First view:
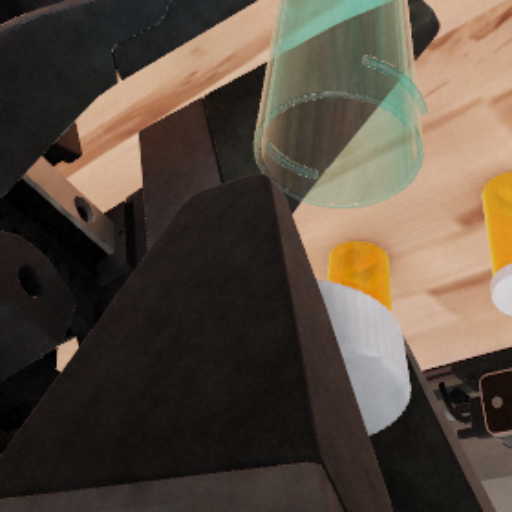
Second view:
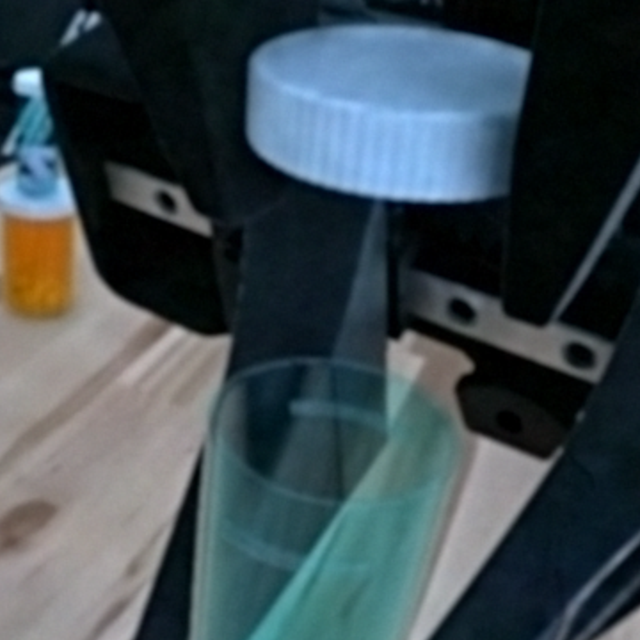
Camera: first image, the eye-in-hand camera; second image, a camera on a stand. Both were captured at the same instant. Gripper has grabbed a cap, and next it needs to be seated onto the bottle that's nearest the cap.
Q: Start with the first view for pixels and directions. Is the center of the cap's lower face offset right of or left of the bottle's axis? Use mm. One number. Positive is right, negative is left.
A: -4.9

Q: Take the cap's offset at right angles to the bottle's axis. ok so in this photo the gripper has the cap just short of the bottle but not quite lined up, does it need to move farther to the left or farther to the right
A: farther to the right

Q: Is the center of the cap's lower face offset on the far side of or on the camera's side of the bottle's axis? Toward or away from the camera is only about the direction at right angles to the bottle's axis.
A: far side

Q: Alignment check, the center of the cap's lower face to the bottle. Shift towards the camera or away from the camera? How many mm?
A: 4.5 mm towards

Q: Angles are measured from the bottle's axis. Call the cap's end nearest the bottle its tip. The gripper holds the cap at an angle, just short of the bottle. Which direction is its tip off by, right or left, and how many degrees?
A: Left, 7 degrees

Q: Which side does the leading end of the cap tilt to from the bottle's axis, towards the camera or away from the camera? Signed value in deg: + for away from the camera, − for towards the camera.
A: 0

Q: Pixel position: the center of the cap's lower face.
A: (282, 342)

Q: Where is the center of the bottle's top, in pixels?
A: (337, 156)

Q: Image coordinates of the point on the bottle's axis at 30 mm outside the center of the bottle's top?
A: (327, 374)

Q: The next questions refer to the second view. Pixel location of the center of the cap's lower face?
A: (404, 137)

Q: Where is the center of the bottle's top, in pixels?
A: (336, 422)

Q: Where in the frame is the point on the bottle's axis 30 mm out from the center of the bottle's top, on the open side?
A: (396, 92)

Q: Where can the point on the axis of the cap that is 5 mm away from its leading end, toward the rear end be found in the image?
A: (409, 80)

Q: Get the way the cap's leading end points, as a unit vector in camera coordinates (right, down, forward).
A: [-0.04, 0.89, 0.45]

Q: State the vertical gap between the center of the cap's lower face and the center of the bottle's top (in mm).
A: 24.8

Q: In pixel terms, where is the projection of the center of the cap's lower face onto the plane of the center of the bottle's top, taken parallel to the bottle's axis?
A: (357, 386)

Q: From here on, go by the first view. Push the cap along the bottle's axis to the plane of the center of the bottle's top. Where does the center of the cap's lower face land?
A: (299, 175)
